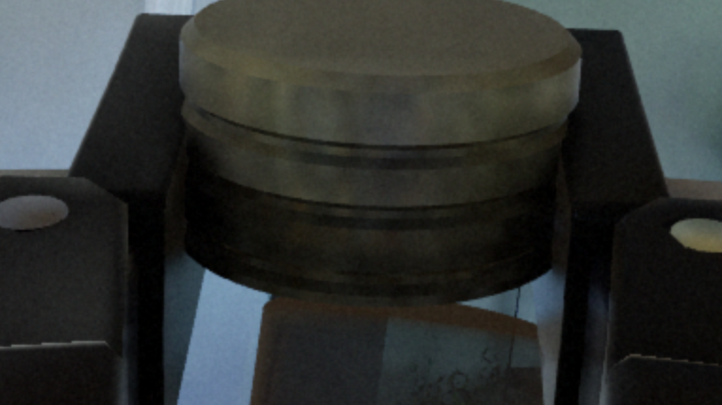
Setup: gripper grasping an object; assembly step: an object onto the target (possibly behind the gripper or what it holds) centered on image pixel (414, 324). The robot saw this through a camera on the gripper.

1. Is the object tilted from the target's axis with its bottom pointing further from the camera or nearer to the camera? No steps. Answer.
further
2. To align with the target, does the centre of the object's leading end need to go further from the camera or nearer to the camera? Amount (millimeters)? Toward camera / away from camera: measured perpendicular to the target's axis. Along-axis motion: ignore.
3.8 mm further
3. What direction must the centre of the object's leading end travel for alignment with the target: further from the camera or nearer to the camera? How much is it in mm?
3.8 mm further
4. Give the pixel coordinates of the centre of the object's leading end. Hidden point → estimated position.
(374, 229)
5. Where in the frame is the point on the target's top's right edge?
(565, 343)
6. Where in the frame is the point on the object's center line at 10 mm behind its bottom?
(379, 110)
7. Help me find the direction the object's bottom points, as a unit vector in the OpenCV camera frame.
[-0.07, 0.97, 0.22]
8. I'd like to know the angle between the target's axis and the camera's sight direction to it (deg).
79
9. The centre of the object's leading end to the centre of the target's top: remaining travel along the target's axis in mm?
7.8 mm
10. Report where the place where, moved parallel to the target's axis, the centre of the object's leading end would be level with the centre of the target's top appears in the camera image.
(360, 327)
